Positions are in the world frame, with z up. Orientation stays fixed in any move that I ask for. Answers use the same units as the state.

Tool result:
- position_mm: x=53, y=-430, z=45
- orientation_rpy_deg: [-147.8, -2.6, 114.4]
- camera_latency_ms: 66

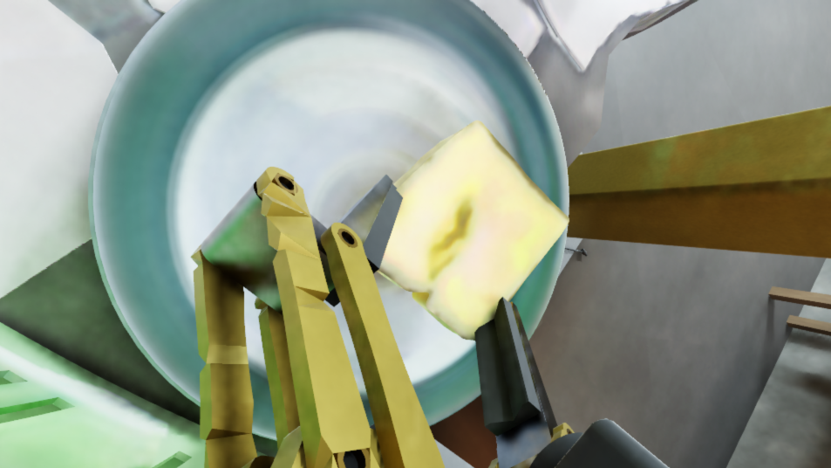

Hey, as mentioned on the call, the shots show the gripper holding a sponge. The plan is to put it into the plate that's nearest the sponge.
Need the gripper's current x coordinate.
53
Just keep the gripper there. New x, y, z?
x=53, y=-430, z=45
